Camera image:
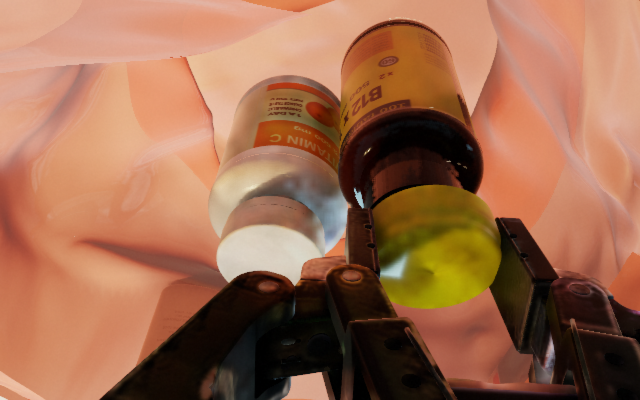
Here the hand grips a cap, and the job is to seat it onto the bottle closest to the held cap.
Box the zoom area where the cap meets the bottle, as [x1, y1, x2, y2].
[320, 110, 570, 360]
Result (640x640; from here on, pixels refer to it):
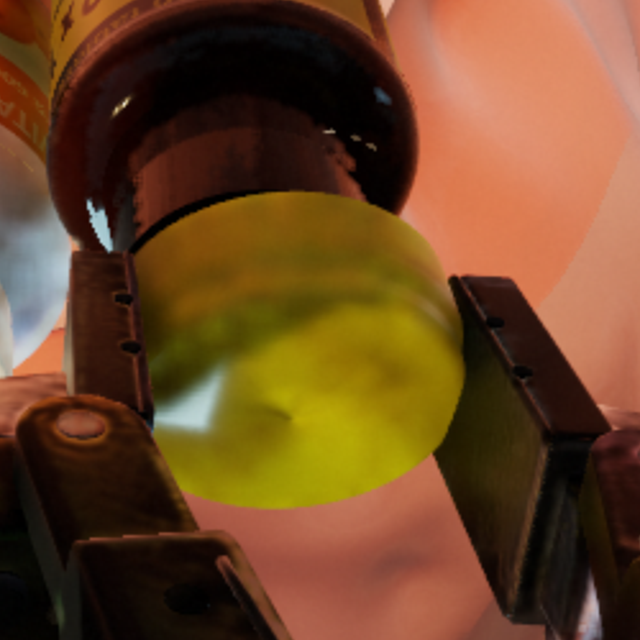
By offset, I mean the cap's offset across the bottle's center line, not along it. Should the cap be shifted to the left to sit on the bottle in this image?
Yes
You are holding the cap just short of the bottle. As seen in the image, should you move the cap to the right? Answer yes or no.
No
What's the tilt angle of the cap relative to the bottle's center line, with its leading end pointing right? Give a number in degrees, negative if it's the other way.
0
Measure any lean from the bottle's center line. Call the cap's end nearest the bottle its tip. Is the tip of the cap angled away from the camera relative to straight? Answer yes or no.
no
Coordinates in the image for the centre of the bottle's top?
(248, 296)
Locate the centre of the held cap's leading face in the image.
(275, 316)
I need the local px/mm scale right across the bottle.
8.4
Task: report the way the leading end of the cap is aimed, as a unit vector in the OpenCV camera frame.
[0.03, -0.69, 0.72]
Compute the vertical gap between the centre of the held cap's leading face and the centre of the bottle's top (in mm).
3.2
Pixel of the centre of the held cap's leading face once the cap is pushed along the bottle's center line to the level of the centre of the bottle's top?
(272, 298)
